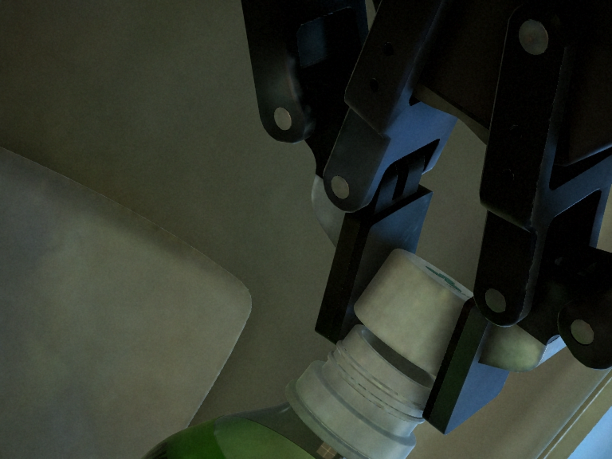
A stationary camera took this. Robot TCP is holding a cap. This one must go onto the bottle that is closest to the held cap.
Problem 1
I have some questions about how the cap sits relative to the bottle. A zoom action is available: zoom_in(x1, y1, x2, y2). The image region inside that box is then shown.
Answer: zoom_in(290, 250, 490, 450)
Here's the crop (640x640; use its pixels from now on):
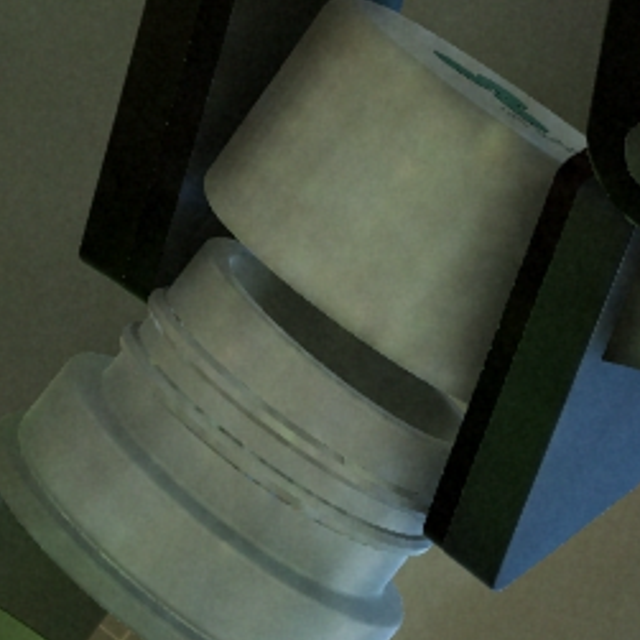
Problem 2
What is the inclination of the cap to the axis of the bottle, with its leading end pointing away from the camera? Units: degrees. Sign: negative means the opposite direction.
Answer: -1
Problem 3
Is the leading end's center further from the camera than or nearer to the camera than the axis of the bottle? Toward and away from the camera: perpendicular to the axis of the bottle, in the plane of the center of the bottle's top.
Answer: nearer
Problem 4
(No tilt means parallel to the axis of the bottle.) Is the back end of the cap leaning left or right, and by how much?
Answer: Left, 3°
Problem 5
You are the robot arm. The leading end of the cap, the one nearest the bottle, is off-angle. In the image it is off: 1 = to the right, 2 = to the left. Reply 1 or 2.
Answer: 1
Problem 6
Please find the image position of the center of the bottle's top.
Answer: (348, 346)
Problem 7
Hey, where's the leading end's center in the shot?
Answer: (372, 309)
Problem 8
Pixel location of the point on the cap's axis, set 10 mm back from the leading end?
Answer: (453, 193)
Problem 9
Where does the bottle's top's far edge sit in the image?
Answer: (368, 320)
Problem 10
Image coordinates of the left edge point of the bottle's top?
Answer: (208, 235)
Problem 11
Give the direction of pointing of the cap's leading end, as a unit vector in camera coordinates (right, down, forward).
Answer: [-0.56, 0.82, 0.13]
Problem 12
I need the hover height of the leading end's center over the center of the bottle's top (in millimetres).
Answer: 3.6
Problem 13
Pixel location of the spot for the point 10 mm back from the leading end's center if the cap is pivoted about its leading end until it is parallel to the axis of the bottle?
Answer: (459, 198)
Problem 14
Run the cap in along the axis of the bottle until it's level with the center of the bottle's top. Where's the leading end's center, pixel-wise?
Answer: (341, 348)
